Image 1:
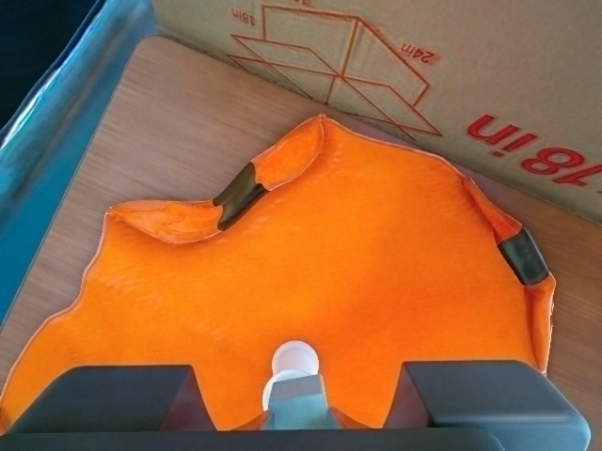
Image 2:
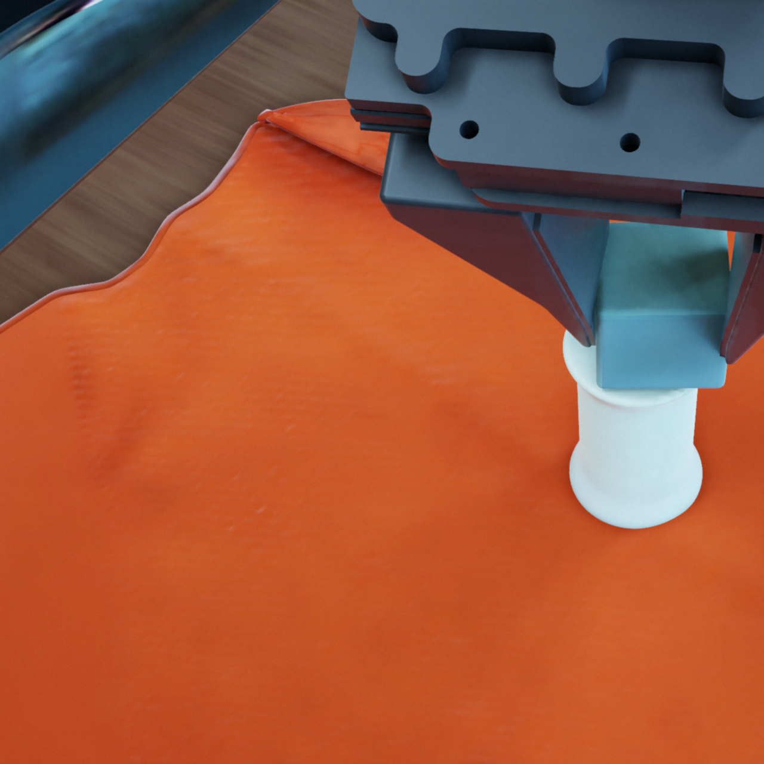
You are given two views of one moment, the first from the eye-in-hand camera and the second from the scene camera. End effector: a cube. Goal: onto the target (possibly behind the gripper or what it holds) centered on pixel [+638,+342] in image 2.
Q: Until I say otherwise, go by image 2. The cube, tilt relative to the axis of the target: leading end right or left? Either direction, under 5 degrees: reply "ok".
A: ok
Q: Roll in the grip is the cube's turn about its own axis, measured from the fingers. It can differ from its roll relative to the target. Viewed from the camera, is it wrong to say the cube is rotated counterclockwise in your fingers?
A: No
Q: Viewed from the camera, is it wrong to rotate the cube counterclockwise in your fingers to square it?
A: Yes
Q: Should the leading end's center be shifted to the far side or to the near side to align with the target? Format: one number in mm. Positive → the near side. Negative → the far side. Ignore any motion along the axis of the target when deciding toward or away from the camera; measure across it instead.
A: -0.5
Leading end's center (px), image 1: (300, 401)
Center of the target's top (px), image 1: (292, 401)
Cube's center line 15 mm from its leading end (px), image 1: (300, 417)
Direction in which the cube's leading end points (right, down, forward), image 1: [0.00, 0.09, 1.00]
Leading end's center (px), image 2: (658, 343)
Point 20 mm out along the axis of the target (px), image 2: (640, 276)
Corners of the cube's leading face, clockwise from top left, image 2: (595, 298), (718, 296), (725, 391), (596, 391)
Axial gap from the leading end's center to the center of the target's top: 0.5 mm
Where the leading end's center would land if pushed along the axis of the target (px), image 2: (658, 344)
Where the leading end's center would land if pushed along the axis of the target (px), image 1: (300, 401)
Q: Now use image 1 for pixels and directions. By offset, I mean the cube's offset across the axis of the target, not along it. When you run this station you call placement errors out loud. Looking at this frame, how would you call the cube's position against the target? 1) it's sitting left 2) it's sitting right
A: 2
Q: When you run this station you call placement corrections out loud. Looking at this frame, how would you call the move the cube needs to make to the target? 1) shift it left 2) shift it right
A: 1
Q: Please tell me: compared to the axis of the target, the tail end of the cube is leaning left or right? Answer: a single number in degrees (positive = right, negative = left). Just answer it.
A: 0
